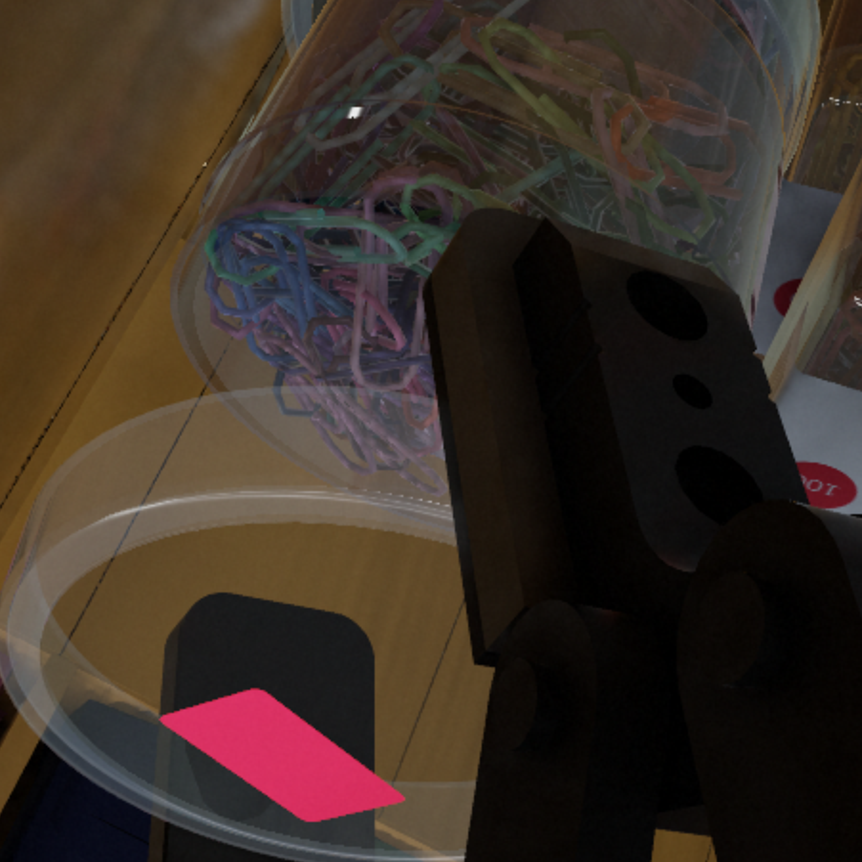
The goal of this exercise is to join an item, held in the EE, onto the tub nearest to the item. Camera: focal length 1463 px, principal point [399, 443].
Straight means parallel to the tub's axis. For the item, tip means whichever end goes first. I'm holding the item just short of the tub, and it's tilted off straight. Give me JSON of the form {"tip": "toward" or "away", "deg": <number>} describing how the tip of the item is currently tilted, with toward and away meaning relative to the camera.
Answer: {"tip": "away", "deg": 12}
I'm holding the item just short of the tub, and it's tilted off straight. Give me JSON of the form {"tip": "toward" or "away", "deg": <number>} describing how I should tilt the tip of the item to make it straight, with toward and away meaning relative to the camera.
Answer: {"tip": "toward", "deg": 12}
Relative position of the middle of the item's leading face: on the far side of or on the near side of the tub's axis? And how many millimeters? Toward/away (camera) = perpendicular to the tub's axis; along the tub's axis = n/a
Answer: Near side, 6.7 mm
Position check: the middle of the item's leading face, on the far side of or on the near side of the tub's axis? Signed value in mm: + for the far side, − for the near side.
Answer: -6.7
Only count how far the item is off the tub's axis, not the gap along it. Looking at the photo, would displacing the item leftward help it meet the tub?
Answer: Yes
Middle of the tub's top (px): [433, 394]
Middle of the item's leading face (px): [365, 620]
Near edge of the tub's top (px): [490, 243]
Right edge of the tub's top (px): [677, 488]
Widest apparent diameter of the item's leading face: 700 px
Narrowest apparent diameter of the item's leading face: 393 px
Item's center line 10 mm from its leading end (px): [350, 720]
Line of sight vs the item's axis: 57°
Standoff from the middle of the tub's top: 28.3 mm
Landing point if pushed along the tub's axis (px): [463, 366]
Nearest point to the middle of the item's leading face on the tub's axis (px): [337, 639]
